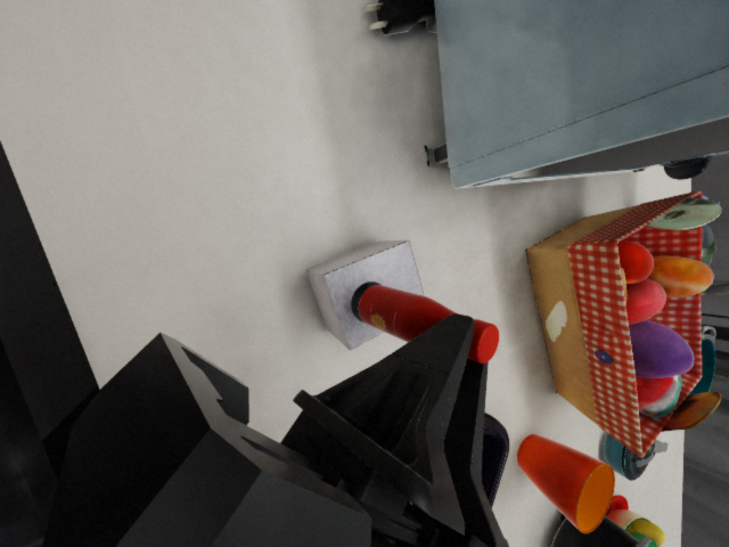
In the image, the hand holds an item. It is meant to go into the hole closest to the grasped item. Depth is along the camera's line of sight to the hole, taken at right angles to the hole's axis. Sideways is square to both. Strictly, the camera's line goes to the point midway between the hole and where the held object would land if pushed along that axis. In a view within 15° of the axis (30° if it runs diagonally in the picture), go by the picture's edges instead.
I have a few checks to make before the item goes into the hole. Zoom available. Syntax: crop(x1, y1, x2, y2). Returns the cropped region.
crop(280, 180, 530, 430)
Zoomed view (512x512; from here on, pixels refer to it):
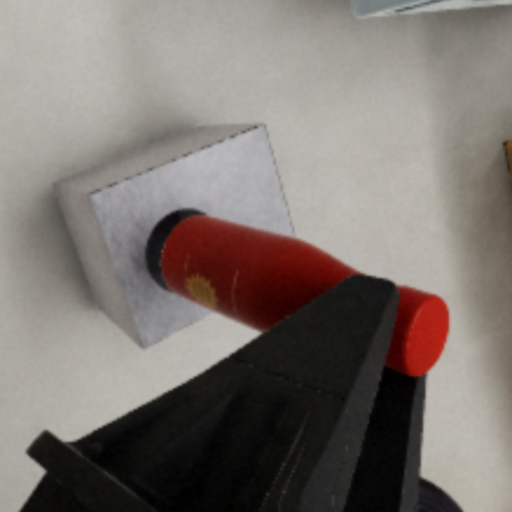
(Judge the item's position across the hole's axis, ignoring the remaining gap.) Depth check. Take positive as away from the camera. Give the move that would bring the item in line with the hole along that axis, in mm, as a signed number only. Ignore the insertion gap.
+2
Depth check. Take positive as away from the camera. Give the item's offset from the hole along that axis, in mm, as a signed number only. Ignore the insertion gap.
-2
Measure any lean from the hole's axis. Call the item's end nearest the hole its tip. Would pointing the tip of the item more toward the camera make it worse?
Yes
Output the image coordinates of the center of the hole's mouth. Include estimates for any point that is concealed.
(185, 251)
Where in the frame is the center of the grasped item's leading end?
(191, 255)
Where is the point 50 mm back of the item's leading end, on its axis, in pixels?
(314, 299)
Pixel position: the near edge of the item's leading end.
(162, 242)
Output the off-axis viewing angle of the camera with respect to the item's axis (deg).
43°
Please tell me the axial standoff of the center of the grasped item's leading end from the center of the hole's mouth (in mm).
9 mm
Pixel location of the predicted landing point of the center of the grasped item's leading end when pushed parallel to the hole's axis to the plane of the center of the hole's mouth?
(179, 250)
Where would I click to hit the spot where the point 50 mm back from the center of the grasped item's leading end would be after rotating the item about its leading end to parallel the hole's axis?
(281, 293)
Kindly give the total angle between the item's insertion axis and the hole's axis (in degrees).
14°
